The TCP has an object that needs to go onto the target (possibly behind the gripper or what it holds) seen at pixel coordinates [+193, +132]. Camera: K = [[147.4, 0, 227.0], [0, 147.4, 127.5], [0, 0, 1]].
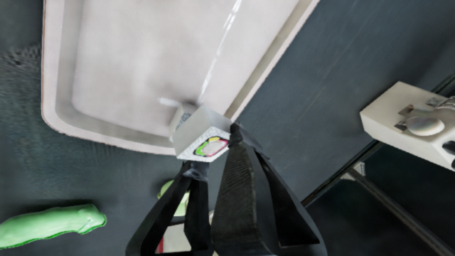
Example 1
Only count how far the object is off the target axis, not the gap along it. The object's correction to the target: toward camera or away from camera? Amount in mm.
Away from camera, 19.6 mm.
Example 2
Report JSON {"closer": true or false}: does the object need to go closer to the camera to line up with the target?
{"closer": false}
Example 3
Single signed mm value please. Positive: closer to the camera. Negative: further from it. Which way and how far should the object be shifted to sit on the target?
-19.6
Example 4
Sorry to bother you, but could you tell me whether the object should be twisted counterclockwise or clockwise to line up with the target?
Counterclockwise
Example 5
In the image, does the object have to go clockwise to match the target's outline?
No.
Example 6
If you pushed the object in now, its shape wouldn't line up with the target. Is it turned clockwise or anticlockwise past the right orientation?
It's turned clockwise past it.
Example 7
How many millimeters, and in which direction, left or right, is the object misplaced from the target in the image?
9.3 mm, right
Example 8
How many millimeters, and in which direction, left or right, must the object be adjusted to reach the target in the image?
9.3 mm, left
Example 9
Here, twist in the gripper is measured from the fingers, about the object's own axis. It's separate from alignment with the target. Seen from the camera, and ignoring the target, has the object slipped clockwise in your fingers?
Yes
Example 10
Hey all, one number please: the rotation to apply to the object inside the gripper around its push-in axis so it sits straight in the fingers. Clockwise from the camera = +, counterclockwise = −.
-5°
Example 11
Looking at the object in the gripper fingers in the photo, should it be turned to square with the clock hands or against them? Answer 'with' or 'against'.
against
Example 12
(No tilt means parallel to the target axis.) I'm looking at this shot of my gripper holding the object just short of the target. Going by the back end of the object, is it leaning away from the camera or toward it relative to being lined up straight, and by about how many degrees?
Away from the camera, 14°
